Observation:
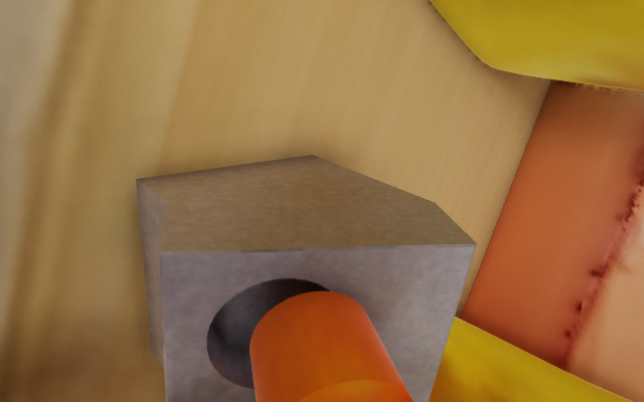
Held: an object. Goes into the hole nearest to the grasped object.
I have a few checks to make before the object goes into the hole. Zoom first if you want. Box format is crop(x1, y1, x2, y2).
crop(110, 22, 490, 402)
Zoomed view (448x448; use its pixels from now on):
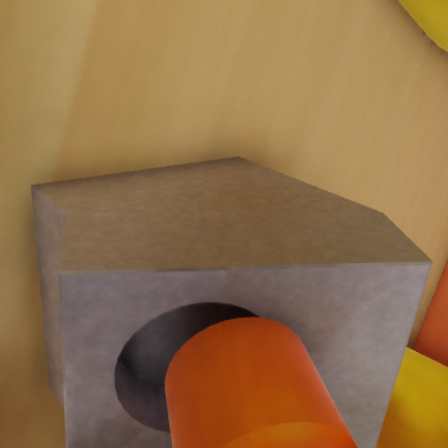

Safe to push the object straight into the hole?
No. Move the object 8.1 mm left and 4.2 mm closer to the camera. Then guide it straight in.
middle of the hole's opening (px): (199,372)
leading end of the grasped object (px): (237,375)
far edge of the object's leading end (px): (249,424)
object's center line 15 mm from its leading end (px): (253,428)
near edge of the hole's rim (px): (181,306)
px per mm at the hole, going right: 4.6
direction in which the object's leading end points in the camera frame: [-0.23, -0.44, 0.87]
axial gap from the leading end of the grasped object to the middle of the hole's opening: 0.3 mm
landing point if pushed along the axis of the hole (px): (237,374)
